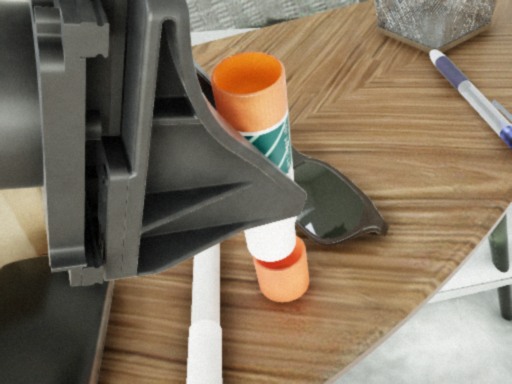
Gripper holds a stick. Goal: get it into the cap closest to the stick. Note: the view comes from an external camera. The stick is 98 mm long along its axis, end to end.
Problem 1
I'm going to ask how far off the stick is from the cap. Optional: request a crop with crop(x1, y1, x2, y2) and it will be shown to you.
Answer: crop(160, 60, 440, 340)
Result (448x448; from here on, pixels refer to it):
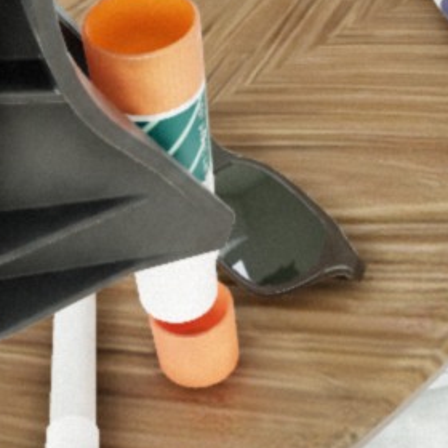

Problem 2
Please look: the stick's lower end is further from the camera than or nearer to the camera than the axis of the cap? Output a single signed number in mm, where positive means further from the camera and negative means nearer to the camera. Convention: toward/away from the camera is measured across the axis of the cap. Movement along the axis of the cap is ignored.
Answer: -3

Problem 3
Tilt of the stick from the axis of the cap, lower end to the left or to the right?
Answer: Left

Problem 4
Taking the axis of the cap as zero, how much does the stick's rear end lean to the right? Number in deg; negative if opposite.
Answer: 2

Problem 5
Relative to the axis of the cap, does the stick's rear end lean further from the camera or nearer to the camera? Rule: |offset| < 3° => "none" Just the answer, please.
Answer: Nearer

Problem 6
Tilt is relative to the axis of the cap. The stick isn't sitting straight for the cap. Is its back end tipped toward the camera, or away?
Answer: Toward

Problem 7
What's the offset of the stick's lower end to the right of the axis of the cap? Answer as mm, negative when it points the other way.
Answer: -3

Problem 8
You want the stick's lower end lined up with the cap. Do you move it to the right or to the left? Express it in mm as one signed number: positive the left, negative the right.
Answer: -3

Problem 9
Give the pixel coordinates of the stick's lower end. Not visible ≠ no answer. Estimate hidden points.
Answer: (178, 290)

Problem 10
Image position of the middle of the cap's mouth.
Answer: (190, 305)

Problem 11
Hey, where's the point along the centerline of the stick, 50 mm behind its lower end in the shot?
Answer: (161, 172)

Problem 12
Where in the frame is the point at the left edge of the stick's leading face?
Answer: (139, 296)

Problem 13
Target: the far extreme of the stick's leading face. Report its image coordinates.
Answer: (173, 260)

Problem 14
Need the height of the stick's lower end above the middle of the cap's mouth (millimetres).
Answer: 11 mm

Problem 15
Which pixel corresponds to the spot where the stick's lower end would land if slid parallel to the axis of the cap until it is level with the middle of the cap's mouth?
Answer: (182, 314)
